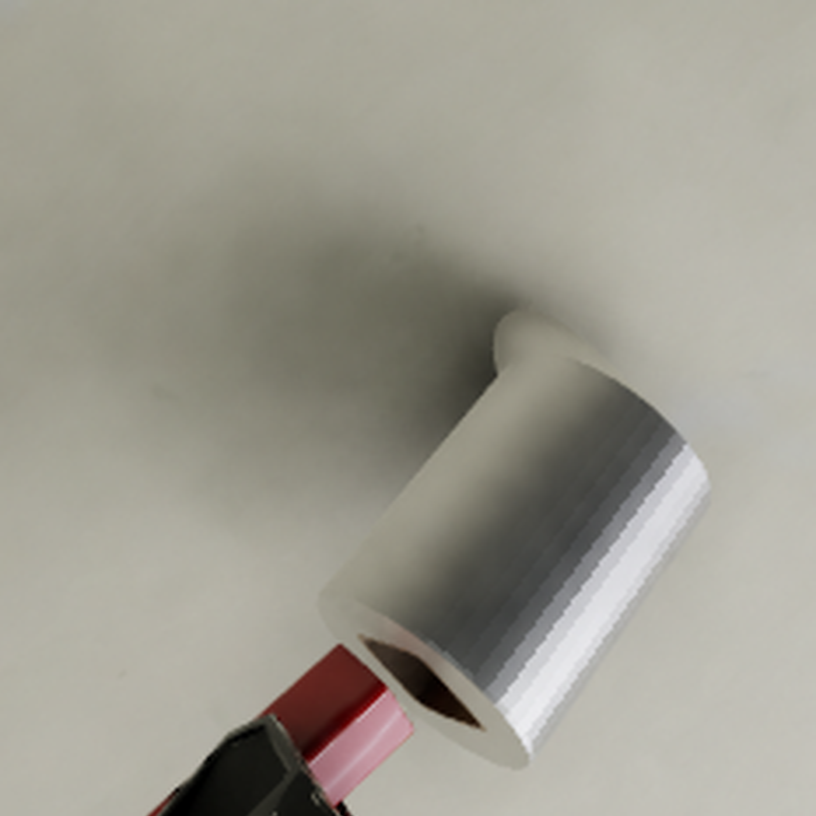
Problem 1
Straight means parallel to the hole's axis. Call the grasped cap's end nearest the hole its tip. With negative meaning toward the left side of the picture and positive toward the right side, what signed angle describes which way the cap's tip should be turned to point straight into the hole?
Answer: -10°
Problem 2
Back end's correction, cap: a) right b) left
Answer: a
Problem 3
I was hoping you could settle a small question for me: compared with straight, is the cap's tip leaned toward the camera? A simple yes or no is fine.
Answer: Yes
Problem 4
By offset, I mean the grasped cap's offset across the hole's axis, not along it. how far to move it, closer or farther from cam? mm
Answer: farther, 5.2 mm
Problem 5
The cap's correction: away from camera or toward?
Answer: Away from the camera.
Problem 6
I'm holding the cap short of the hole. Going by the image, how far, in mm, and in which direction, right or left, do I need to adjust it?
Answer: 3.9 mm, right
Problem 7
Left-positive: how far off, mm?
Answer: 3.9 mm
